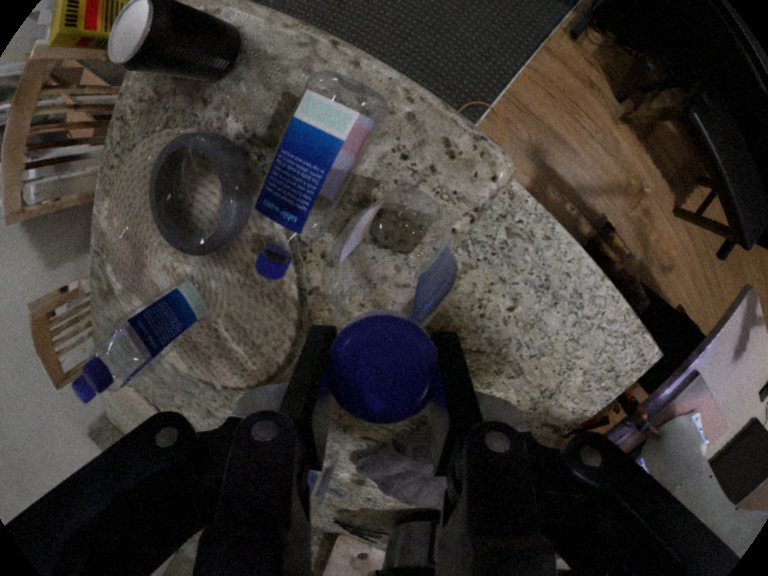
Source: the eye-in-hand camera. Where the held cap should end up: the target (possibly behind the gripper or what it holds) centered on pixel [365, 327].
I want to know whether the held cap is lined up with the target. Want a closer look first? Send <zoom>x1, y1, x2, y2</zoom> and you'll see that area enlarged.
<zoom>300, 260, 510, 470</zoom>
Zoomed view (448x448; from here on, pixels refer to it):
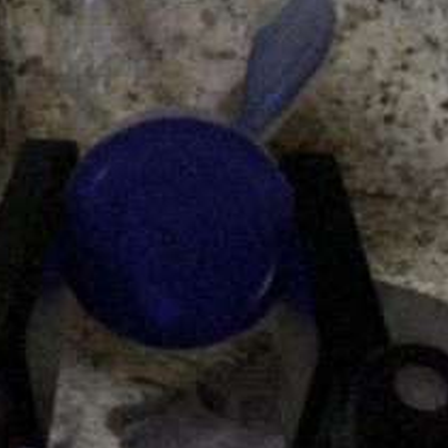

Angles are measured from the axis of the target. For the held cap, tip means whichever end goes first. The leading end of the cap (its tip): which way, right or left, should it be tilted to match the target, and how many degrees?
Right, 2°

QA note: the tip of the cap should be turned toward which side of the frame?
Right

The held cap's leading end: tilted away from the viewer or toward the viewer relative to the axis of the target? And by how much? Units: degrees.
Away, 26°

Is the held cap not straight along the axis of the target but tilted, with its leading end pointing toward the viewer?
No

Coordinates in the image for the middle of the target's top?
(138,143)

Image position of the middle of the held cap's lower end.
(177,208)

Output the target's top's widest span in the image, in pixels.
151 px

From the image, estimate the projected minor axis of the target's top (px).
124 px

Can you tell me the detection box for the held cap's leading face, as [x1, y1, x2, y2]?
[73, 104, 282, 306]

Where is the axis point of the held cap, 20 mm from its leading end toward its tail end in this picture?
(176,248)

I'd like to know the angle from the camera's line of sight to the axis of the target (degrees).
34°

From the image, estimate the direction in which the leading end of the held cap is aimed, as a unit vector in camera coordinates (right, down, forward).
[0.00, -0.01, 1.00]

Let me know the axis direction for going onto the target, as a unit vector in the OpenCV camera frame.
[0.18, -0.41, 0.90]

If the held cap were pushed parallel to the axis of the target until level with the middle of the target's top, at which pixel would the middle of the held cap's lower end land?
(194,153)

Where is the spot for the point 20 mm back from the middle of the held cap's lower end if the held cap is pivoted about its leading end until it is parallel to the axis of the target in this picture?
(149,303)

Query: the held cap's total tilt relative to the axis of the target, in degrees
26°
